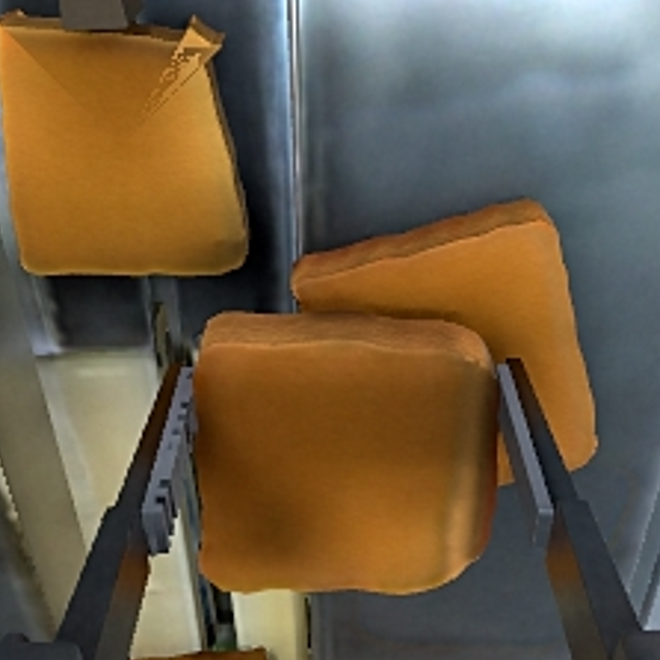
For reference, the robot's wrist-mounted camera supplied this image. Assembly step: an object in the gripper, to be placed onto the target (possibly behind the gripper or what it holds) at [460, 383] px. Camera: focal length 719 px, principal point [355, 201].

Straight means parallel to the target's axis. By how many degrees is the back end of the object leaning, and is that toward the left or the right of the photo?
2°, toward the left.

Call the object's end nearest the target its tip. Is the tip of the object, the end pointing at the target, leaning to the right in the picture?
Yes

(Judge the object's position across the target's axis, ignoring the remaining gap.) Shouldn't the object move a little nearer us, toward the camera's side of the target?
Yes

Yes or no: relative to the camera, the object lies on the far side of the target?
Yes

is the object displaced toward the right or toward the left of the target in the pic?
toward the left
